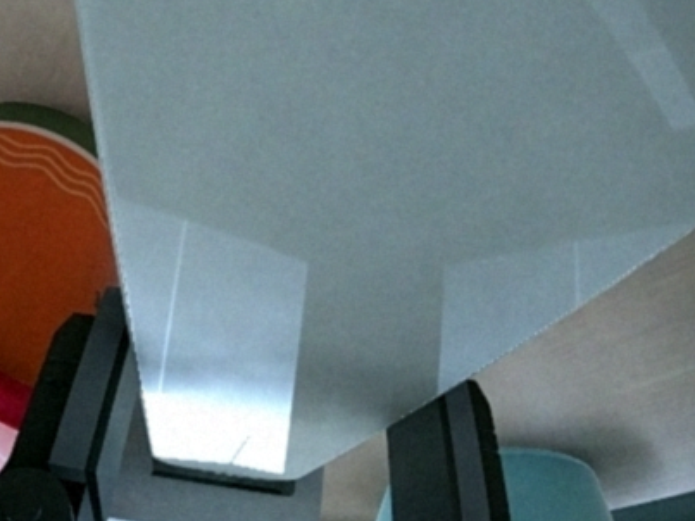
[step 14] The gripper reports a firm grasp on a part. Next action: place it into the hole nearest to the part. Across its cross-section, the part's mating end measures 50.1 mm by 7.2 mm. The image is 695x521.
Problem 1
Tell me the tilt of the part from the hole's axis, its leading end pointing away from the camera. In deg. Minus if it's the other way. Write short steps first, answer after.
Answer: Leading end at [224, 463]
50 mm back along its center line: [242, 435]
If it were straight, that would be at [242, 402]
The difference has a component of 30.2 px toward the camera
At about 3.42 px/mm, that's 30.2 / 3.42 = 8.8 mm
Its back end leans asin(8.8 / 50) = 10° that way, so its leading end points away from the camera
Answer: 10
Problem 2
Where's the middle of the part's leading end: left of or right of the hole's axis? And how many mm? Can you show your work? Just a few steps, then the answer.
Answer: Leading end at [224, 463], hole at [221, 472]
Gap along the axis ≈ 4.2 mm
Pushed straight in, it lands at [223, 467]
Its miss has a component of 0.1 px right
Scale that way ≈ 2.8 px/mm
Offset = 0.1 / 2.8 = 0.0 mm
Answer: 0.0 mm
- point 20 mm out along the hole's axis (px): [227, 452]
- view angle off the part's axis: 10°
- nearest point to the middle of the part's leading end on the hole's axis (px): [222, 468]
